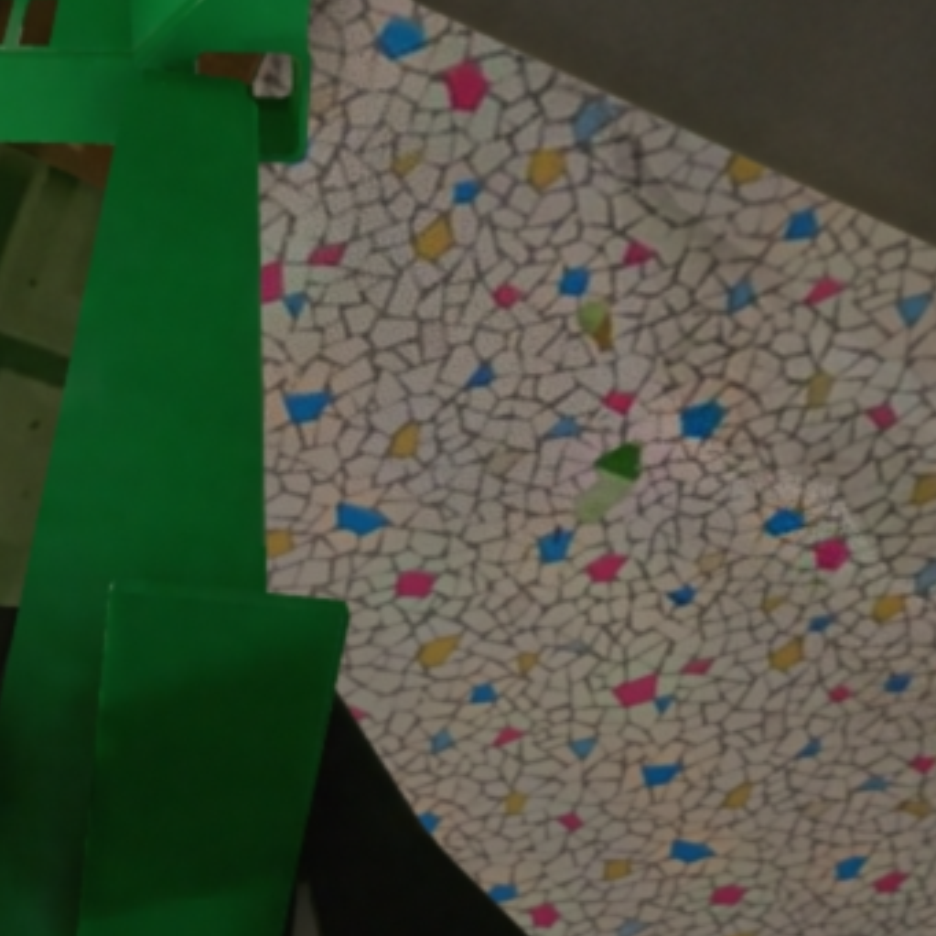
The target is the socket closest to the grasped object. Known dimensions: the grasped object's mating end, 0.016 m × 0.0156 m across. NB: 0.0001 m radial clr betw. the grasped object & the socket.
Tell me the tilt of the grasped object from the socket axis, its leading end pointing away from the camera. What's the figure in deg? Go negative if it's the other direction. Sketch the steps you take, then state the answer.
Leading end at [190, 123]
50 mm back along its center line: [177, 265]
If it were straight, that would be at [181, 269]
The difference has a component of 3.9 px towards the camera
At about 7.26 px/mm, that's 3.9 / 7.26 = 0.5 mm
Its tail end leans asin(0.5 / 50) = 1° that way, so its leading end points away from the camera
Answer: 1
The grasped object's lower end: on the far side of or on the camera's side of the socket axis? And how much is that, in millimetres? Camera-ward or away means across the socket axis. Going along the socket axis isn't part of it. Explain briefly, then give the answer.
Leading end at [190, 123], socket at [247, 104]
Gap along the axis ≈ 2.4 mm
Pushed straight in, it lands at [190, 117]
Its miss has a component of 14.1 px away from the camera
Scale that way ≈ 6.26 px/mm
Offset = 14.1 / 6.26 = 2.3 mm
Answer: Far side, 2.3 mm
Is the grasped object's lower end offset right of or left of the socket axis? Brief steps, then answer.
Leading end at [190, 123], socket at [247, 104]
Gap along the axis ≈ 2.4 mm
Pushed straight in, it lands at [190, 117]
Its miss has a component of 56.4 px left
Scale that way ≈ 6.49 px/mm
Offset = 56.4 / 6.49 = 8.7 mm
Answer: Left
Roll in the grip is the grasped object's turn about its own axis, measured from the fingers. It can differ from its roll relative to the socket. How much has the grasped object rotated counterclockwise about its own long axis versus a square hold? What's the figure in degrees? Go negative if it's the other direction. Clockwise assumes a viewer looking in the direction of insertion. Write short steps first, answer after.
Across its leading end, its midline runs from [139, 117] to [240, 129]
Square in the fingers, that would run from [139, 118] to [241, 127]
So it's rolled about 2° clockwise
Answer: -2
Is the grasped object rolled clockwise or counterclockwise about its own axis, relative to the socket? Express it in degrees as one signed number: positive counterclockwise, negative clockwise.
-5
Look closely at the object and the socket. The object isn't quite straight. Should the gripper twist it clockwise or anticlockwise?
anticlockwise
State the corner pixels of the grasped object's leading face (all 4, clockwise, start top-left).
[143, 67], [247, 79], [234, 176], [135, 165]
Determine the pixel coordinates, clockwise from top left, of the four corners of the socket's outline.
[195, 51], [302, 54], [297, 155], [194, 152]
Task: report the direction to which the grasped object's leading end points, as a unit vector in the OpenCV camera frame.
[0.00, -0.55, 0.83]
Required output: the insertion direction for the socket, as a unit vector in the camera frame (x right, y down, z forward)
[-0.01, -0.56, 0.83]
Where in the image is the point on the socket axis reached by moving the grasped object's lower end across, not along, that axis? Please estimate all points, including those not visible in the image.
[247, 110]
